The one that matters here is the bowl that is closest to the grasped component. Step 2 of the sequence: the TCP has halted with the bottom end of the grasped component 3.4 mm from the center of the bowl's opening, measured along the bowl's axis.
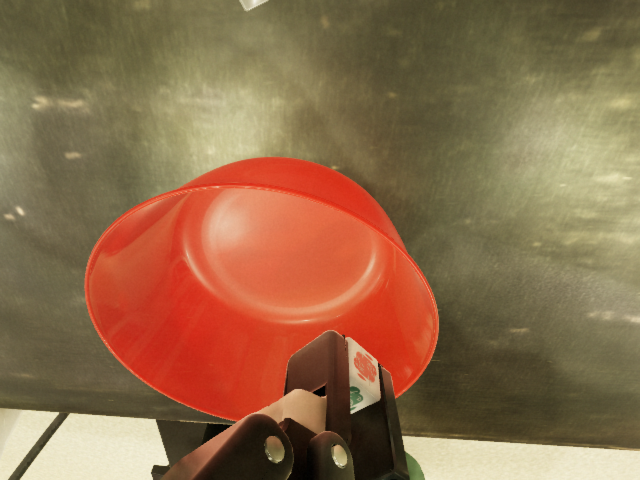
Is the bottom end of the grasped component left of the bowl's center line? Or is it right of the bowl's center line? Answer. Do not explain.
Right
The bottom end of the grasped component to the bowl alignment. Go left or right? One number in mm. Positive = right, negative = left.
-30
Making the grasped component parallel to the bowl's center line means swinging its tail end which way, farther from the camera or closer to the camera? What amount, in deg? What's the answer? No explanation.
Farther, 3 degrees
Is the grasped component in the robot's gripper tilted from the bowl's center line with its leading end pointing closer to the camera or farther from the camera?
Farther
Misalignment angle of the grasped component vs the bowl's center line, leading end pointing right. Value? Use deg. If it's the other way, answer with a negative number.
-2
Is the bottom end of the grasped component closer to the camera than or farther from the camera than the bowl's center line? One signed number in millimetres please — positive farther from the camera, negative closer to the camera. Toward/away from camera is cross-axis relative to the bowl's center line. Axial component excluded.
1
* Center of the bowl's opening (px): [259, 334]
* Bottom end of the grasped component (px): [345, 357]
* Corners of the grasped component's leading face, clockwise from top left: [312, 355], [349, 334], [379, 359], [342, 378]
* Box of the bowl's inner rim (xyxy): [88, 187, 434, 425]
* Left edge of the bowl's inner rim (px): [90, 310]
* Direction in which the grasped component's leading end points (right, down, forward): [0.04, -0.57, 0.82]
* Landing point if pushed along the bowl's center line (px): [346, 349]
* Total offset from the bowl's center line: 30 mm
